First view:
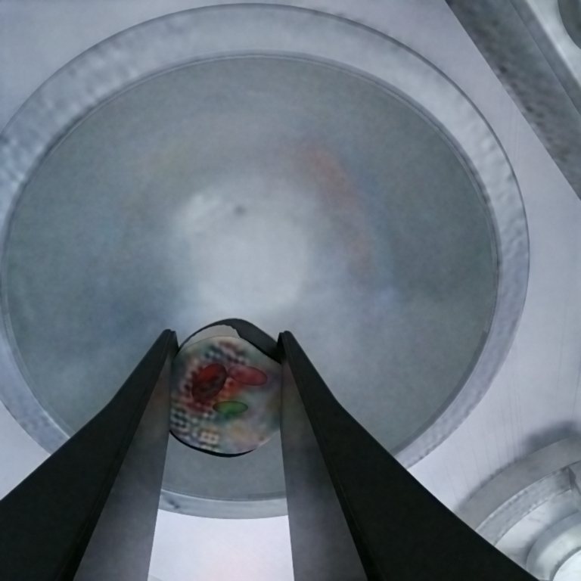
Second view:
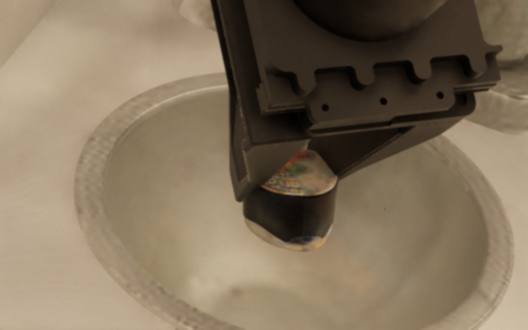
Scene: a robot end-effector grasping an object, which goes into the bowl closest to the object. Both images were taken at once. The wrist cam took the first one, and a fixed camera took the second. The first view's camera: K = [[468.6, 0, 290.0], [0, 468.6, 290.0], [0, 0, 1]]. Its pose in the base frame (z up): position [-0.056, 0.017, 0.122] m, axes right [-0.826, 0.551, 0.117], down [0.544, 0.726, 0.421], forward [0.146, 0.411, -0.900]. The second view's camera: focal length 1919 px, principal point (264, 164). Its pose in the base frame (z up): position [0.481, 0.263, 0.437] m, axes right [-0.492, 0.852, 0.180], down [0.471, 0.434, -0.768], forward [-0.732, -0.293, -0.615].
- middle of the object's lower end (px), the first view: (232, 368)
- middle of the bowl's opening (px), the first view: (264, 326)
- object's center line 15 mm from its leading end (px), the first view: (232, 394)
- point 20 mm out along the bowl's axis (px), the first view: (270, 365)
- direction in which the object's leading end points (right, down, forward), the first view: [-0.13, -0.31, 0.94]
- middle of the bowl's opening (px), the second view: (297, 204)
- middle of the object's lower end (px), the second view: (289, 226)
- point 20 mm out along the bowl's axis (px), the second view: (308, 161)
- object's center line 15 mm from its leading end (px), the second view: (295, 191)
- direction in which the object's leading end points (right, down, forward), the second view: [-0.14, 0.84, 0.53]
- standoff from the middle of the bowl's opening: 0.21 cm
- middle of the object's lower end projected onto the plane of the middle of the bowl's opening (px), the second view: (288, 230)
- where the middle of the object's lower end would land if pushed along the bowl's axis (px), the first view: (232, 364)
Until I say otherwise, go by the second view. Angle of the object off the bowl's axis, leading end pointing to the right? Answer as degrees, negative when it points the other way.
3.5
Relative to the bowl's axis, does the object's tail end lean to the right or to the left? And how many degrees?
3.5 deg left
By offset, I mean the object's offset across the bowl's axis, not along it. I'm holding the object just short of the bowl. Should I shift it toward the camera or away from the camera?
I should shift it away from the camera.
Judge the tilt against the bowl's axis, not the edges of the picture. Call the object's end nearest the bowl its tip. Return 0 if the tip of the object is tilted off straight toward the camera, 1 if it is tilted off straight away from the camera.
0
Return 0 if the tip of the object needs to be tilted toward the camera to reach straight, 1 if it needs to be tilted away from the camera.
1
